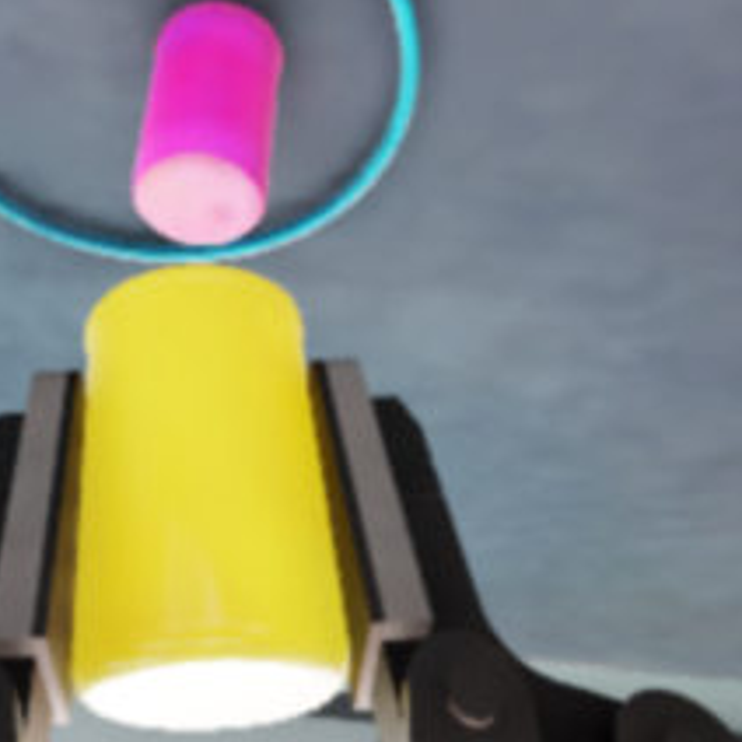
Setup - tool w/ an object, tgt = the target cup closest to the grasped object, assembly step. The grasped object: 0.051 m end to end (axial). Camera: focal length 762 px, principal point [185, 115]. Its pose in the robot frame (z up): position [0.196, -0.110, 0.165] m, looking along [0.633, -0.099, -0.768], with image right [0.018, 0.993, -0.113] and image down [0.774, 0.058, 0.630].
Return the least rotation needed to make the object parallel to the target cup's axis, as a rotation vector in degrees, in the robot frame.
[9, 0, 0]
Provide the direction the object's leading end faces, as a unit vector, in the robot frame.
[0.00, -0.15, -0.99]
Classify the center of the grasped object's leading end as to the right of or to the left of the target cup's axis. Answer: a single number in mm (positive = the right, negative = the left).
+2.5
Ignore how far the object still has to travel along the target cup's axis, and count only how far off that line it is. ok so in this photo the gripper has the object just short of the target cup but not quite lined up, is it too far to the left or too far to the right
too far to the right
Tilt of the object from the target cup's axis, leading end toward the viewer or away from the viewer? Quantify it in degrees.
away, 1°
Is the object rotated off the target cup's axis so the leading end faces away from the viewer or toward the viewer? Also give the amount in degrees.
away, 1°
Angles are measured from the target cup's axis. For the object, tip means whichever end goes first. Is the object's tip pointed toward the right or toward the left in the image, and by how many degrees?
Toward the left, 9°
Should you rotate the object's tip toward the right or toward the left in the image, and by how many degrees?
Toward the right, 9°
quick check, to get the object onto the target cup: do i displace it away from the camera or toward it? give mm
away from the camera, 2.5 mm
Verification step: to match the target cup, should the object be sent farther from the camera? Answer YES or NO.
YES
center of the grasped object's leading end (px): [194, 333]
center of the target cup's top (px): [197, 204]
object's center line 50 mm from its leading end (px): [212, 683]
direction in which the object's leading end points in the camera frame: [-0.04, -0.63, 0.77]
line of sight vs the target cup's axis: 46°
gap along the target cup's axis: 33.1 mm
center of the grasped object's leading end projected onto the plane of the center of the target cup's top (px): [210, 197]
